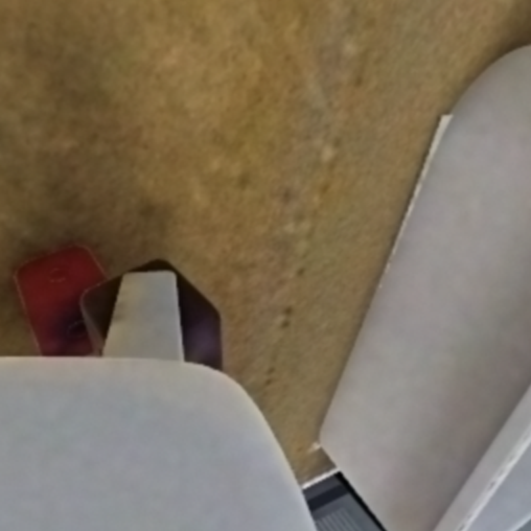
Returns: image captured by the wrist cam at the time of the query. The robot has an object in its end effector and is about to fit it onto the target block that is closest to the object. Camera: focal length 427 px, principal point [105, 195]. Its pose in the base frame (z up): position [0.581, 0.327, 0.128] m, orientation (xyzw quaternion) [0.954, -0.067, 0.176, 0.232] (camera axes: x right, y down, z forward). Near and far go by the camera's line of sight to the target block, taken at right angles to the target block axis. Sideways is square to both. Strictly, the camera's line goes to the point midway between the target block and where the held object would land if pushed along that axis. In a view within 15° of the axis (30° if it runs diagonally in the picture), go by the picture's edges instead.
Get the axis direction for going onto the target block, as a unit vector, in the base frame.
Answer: [0.00, 0.00, -1.00]
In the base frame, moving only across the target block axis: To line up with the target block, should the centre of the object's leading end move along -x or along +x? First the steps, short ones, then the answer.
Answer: Move right ≈ -20.2 mm, along [0.95, 0.32, 0.00]
Move farther from the camera ≈ 2.0 mm, along [0.32, -0.95, 0.00]
x: -20.2 × 0.95 + 2.0 × 0.32 = -18.5 mm
Answer: -x
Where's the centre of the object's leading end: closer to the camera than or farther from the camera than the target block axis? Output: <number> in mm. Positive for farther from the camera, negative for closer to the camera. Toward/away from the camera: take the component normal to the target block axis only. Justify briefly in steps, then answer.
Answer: Leading end at [127, 305], target block at [79, 330]
Gap along the axis ≈ 3.4 mm
Pushed straight on, it lands at [123, 300]
Its miss has a component of 3.6 px closer to the camera
Scale that way ≈ 1.85 px/mm
Offset = 3.6 / 1.85 = 1.9 mm
Answer: -1.9
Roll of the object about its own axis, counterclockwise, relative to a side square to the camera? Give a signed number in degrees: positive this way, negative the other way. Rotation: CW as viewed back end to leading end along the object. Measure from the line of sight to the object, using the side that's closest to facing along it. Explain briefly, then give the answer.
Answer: Across its leading end, its midline runs from [85, 325] to [166, 287]
Square to the camera, that would run from [90, 335] to [162, 277]
So it's rolled about 19° clockwise
Answer: -19
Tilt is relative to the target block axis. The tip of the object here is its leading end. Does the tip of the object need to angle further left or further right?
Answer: Further right
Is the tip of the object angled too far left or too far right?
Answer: Too far left
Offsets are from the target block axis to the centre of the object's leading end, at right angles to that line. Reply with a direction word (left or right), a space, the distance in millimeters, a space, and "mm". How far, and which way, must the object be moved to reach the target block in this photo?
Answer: left 20.2 mm
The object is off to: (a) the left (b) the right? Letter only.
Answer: b
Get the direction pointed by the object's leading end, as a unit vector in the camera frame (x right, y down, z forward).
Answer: [-0.42, -0.40, 0.82]
